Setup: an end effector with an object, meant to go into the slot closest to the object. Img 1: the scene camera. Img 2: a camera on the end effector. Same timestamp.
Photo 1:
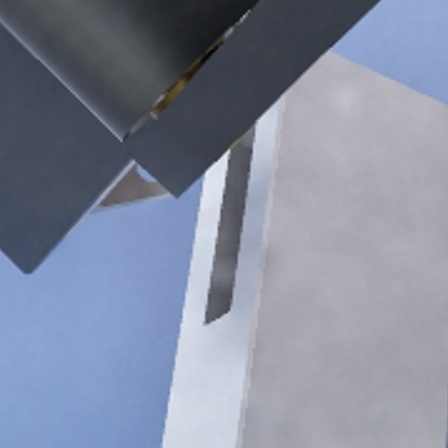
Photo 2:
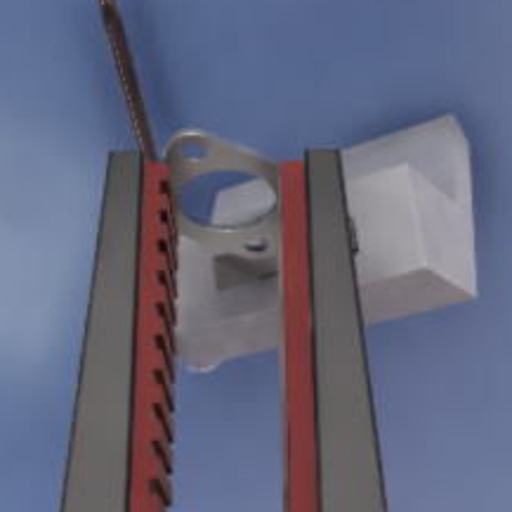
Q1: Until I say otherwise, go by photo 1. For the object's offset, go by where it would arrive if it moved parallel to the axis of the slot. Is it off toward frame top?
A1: Yes
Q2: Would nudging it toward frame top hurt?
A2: Yes
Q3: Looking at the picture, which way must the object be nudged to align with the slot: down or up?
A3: Down
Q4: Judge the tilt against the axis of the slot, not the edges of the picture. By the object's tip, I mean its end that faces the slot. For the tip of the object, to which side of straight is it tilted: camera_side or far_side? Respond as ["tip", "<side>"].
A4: ["tip", "camera_side"]
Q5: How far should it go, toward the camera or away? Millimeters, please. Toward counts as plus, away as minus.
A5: -1 mm
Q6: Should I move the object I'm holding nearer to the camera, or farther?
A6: I should move it farther.
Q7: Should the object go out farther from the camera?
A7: Yes
